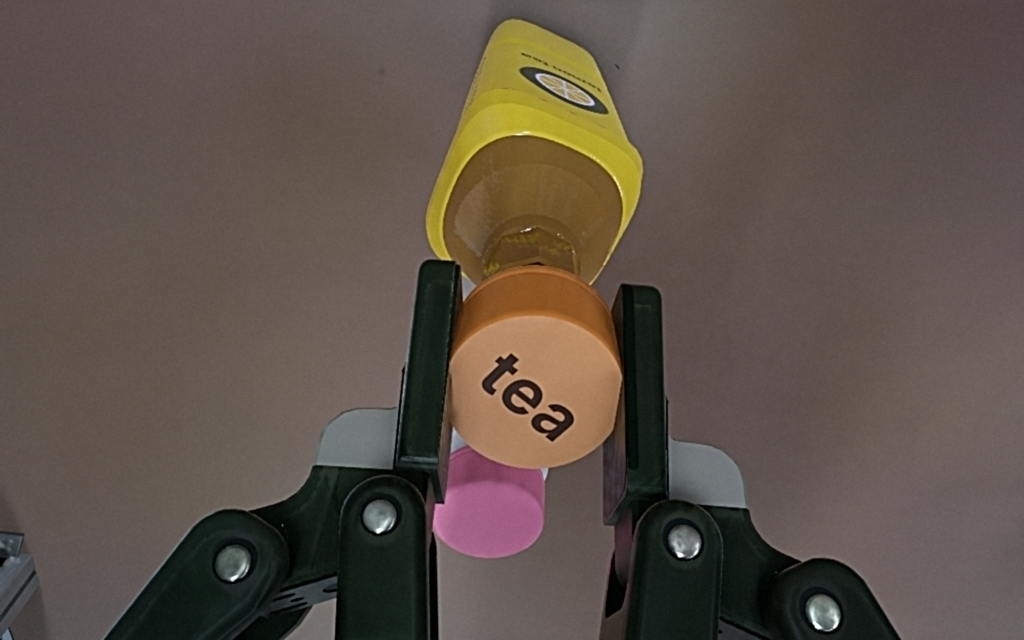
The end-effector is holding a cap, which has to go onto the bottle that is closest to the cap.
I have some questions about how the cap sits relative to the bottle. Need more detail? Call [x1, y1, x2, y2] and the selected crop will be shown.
[220, 0, 710, 490]
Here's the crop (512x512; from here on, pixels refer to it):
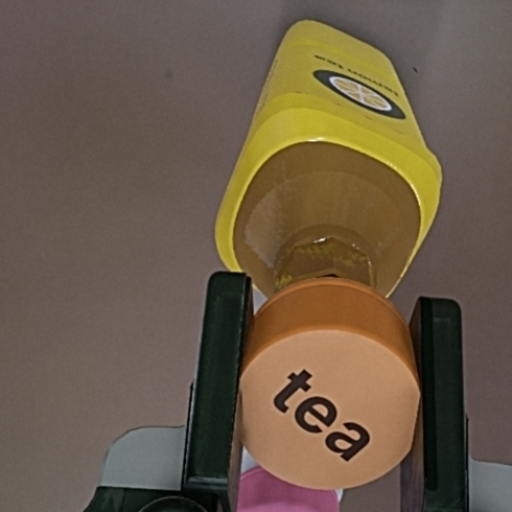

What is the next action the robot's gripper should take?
Tilt the cap's tail end 5 deg away from the viewer, pivoting on its leading end. Move the cap 13 mm away from the viewer. Then slide it straight on.

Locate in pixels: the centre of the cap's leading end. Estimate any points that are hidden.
(328, 353)

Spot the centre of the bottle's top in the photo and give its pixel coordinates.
(326, 316)

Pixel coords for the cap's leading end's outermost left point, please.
(244, 353)

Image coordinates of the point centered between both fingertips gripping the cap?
(330, 318)

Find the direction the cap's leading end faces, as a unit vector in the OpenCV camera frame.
[0.04, -0.45, 0.89]

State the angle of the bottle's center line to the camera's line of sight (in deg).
31

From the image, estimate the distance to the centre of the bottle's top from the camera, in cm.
16.8 cm

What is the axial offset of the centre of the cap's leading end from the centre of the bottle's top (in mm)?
35

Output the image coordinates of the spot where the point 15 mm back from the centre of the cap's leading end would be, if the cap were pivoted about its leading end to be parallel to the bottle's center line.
(328, 402)

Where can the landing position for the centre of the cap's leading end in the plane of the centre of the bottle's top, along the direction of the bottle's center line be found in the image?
(327, 267)

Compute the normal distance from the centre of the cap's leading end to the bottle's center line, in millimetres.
13
